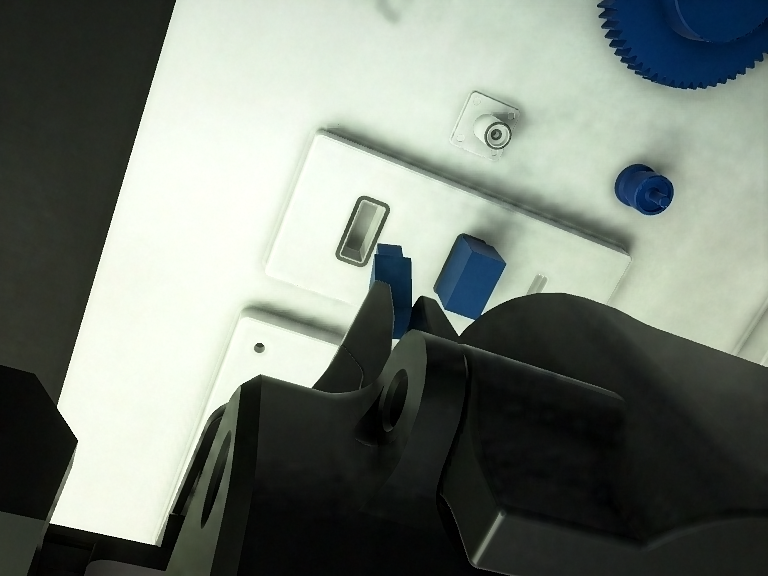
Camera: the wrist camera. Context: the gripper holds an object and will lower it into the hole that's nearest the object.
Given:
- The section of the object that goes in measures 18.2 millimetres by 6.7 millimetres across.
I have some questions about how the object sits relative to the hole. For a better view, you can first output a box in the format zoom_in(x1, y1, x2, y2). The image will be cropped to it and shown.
zoom_in(290, 190, 450, 350)
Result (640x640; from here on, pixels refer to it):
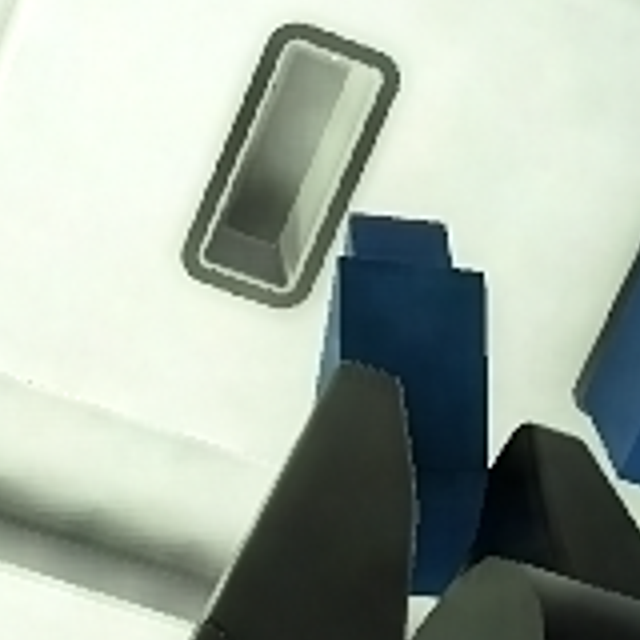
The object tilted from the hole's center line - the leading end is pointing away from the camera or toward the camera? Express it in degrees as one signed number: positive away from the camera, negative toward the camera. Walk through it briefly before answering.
If it were straight, the object would be seen about 23° from end-on
It's seen about 29° from end-on
Its tail end leans 29 - 23 = 6° away from the camera, so its leading end points toward the camera
Answer: -6
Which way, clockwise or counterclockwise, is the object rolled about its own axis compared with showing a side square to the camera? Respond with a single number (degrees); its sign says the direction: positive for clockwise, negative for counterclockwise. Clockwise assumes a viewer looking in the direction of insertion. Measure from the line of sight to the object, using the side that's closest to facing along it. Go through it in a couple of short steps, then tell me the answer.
Across its leading end, its midline runs from [330, 327] to [425, 337]
Square to the camera, that would run from [330, 338] to [425, 326]
So it's rolled about 15° clockwise
Answer: 15
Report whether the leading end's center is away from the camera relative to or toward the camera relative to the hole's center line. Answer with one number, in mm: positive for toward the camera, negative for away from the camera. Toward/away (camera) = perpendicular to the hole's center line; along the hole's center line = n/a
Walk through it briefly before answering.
Leading end at [378, 332], hole at [289, 168]
Gap along the axis ≈ 33.6 mm
Pushed straight in, it lands at [331, 181]
Its miss has a component of 23.7 px away from the camera
Scale that way ≈ 11.7 px/mm
Offset = 23.7 / 11.7 = 2.0 mm
Answer: -2.0
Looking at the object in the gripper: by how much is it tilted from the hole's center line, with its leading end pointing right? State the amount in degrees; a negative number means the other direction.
5
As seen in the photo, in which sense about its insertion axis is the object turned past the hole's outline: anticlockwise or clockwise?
anticlockwise
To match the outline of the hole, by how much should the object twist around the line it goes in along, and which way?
Clockwise, 15°.
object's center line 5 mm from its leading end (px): [382, 367]
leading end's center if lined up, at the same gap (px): [330, 318]
